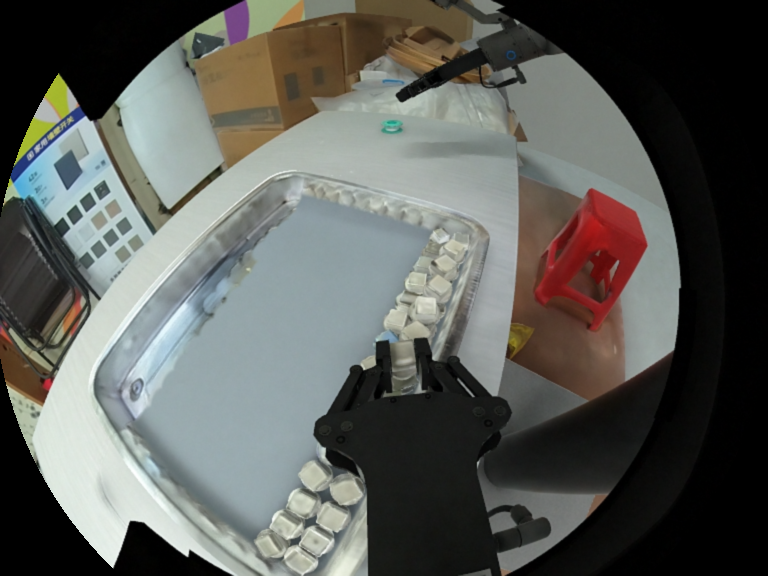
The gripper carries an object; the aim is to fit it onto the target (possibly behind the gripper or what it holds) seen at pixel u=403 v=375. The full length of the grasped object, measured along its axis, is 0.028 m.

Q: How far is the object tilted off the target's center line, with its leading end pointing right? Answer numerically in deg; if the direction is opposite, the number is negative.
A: 1.2

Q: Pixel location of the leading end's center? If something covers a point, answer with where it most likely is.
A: (401, 368)

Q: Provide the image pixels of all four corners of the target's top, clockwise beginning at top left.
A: (386, 368), (410, 360), (419, 382), (395, 391)

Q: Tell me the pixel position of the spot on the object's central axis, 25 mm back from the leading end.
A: (402, 354)

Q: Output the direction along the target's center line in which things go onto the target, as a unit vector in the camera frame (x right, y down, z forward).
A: [0.02, 0.60, 0.80]

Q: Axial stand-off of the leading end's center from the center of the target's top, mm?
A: Can't tell exactly from this far: probably 8 to 31 mm. A closer look would settle it.

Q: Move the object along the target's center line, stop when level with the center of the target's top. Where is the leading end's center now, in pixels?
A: (400, 378)

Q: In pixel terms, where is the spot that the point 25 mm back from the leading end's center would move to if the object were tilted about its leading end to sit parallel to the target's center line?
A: (403, 355)

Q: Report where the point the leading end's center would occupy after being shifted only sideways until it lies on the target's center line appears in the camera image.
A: (404, 365)
